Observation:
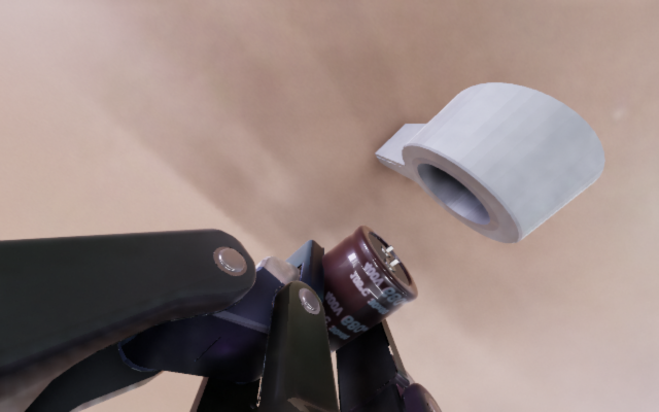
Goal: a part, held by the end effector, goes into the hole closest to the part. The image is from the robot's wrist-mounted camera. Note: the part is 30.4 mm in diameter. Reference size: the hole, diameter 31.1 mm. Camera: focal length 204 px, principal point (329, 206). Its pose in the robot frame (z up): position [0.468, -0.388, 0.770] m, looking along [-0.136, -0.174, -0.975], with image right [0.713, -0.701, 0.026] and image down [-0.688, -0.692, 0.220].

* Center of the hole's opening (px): (449, 193)
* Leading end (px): (394, 252)
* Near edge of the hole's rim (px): (460, 182)
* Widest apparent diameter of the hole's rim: 91 px
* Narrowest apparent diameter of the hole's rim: 26 px
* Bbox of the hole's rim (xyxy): [417, 163, 490, 224]
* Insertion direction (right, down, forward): [0.71, -0.69, -0.14]
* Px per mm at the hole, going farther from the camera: 0.8
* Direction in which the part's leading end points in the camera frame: [0.71, -0.65, -0.27]
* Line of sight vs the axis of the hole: 74°
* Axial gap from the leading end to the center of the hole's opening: 29.3 mm
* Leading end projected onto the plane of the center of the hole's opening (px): (461, 195)
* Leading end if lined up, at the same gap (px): (390, 245)
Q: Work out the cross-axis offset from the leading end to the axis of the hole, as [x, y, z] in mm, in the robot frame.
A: [0.0, -1.0, -7.6]
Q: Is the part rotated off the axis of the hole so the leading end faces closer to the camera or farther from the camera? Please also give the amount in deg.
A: Closer, 7°
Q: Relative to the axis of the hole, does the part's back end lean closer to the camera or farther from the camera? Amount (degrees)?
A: Farther, 7°
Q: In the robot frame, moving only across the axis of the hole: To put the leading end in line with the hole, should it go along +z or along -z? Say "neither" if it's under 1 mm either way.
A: -z
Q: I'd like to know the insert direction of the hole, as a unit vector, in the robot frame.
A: [1.00, 0.00, 0.00]
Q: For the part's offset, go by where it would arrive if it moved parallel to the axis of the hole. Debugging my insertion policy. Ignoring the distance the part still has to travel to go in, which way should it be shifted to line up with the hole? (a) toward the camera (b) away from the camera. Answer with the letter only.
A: b
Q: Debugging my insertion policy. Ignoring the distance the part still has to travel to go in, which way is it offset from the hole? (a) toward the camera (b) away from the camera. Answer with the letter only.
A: a
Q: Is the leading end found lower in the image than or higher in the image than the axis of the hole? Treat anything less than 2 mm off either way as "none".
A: Lower
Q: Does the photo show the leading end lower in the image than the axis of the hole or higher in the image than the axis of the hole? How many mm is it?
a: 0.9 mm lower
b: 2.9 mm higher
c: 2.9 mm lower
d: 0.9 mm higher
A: c
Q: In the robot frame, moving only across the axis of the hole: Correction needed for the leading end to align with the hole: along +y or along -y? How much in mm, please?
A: -y, 1.0 mm
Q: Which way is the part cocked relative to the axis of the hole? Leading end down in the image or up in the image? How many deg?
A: Down, 4°
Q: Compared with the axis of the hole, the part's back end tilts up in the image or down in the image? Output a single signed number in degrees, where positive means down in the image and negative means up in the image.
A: -4
